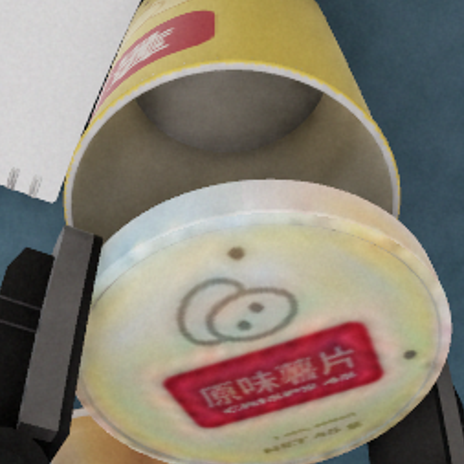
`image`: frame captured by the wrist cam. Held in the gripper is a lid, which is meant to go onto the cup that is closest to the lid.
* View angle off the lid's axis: 47°
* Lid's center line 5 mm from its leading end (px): (260, 358)
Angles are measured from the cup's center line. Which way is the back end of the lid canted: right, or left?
It's canted right.
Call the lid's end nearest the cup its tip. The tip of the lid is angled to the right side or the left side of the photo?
It is angled to the left side.
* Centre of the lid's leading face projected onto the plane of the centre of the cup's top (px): (253, 274)
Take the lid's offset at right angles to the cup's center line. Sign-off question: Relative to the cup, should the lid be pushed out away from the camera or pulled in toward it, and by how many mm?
In toward the camera, 14.5 mm
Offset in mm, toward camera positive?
-14.5 mm
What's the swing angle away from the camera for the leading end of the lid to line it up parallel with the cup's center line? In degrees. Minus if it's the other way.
-1
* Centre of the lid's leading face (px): (258, 338)
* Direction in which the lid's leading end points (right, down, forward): [-0.10, -0.68, 0.73]
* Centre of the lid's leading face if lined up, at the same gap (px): (234, 283)
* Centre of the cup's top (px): (232, 221)
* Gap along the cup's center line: 18.1 mm
